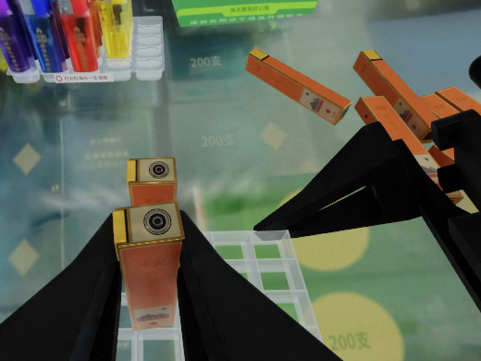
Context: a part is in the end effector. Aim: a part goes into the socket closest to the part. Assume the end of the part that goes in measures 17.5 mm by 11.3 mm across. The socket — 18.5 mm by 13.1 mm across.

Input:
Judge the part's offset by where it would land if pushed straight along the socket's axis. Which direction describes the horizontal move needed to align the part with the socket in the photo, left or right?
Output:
Right
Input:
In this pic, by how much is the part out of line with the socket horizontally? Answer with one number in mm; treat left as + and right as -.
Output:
+2.5 mm
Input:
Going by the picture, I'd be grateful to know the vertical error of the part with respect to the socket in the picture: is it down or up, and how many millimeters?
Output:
Down, 2.8 mm
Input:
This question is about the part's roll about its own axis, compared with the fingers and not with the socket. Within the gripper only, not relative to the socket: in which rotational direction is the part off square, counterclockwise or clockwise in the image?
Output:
Counterclockwise
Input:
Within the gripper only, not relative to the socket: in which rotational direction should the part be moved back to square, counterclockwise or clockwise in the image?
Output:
Clockwise
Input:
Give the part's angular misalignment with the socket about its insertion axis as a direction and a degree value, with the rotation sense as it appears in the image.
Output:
anticlockwise 7 deg
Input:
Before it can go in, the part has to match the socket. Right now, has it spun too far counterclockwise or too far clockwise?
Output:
counterclockwise
